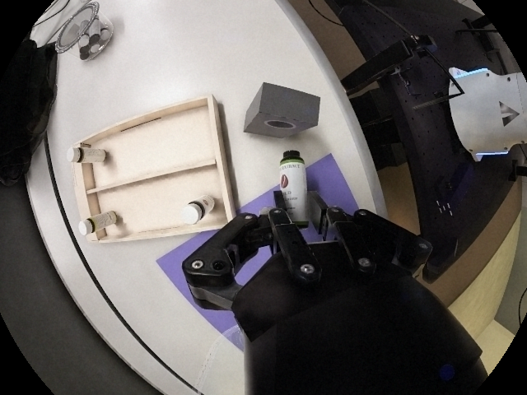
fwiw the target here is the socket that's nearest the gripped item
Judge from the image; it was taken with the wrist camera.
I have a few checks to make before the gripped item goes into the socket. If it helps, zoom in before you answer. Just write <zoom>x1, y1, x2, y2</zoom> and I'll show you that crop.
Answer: <zoom>200, 90, 370, 260</zoom>
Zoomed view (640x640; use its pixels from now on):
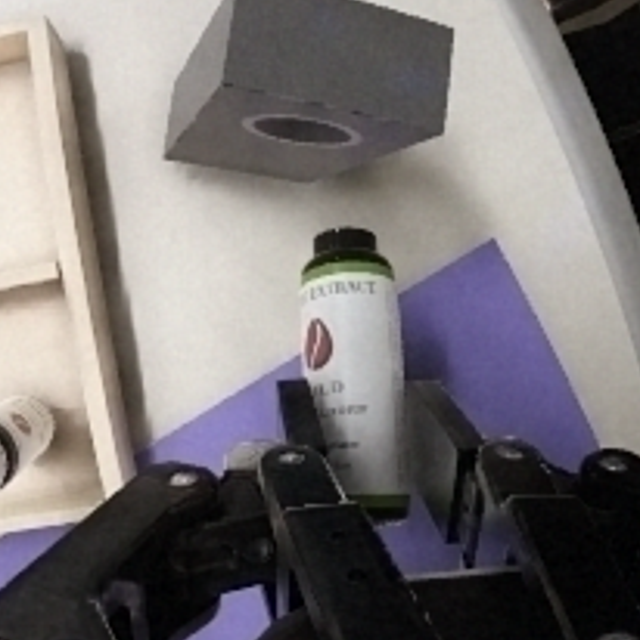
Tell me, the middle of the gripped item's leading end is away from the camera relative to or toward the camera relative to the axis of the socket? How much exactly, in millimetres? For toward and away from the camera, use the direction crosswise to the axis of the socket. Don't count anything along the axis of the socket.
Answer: Hard to tell from this view: probably between 13.0 mm toward and 2.0 mm away. I'd look again from closer, or from another side.
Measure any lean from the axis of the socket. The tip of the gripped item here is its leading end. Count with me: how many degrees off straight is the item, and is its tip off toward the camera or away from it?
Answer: 19 degrees, away from the camera.
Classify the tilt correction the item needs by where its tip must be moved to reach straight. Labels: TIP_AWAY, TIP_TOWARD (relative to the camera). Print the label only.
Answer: TIP_TOWARD
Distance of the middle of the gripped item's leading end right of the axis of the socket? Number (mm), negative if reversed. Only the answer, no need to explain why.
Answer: +14.6
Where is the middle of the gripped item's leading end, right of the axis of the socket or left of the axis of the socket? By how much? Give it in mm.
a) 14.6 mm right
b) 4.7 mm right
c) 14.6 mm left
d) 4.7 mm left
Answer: a
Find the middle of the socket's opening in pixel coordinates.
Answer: [301, 131]
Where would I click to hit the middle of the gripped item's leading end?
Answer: [344, 240]
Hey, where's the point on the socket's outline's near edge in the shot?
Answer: [301, 119]
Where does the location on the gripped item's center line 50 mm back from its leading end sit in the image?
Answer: [356, 438]
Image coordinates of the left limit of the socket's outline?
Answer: [253, 125]
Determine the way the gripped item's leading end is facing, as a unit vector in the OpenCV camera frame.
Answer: [-0.02, -0.98, 0.21]
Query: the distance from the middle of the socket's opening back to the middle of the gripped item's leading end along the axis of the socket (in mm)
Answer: 28.9 mm
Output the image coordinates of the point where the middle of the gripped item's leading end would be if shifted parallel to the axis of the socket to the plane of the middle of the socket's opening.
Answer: [359, 130]
